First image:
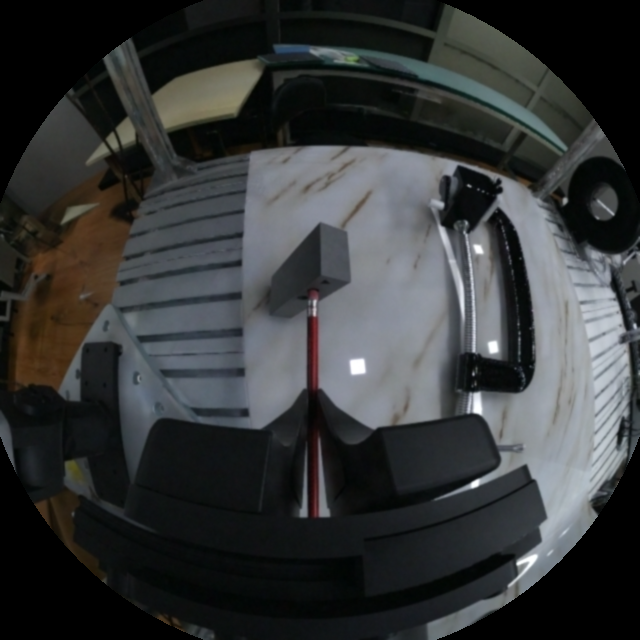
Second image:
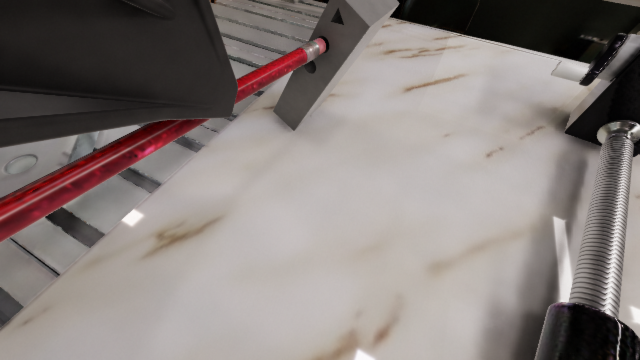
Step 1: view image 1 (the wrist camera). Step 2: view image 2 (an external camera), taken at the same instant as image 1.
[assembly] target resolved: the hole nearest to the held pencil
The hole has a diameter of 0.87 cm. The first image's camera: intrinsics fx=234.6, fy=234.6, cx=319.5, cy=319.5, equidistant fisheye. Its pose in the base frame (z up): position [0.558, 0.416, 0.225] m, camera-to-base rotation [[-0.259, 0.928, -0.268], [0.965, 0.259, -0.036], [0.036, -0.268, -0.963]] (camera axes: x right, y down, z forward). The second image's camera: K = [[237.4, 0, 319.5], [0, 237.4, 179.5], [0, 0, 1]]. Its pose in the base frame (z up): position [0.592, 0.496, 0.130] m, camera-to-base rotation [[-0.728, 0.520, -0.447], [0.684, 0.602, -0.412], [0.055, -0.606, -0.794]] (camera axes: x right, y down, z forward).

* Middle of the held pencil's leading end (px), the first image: [312, 291]
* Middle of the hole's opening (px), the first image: [313, 290]
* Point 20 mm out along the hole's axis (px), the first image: [313, 318]
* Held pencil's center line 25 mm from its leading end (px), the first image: [312, 325]
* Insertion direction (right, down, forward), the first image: [-0.01, -0.96, 0.27]
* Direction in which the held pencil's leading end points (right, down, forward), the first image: [-0.01, -0.94, 0.33]
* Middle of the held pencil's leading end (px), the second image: [321, 45]
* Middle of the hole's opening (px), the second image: [322, 44]
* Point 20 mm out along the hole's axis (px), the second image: [301, 59]
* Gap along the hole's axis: 0.9 mm
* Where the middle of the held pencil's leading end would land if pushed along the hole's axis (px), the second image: [322, 44]
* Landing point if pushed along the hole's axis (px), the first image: [312, 290]
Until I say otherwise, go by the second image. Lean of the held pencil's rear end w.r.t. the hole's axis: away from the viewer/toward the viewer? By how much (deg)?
2° toward
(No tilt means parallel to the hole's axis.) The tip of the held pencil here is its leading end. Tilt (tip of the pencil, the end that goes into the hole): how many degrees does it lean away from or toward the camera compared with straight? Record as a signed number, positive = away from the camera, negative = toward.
2°
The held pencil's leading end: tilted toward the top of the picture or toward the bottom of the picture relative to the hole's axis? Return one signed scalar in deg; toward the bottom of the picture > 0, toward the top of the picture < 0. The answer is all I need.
3
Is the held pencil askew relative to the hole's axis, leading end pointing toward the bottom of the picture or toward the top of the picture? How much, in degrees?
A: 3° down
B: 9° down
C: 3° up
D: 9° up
A
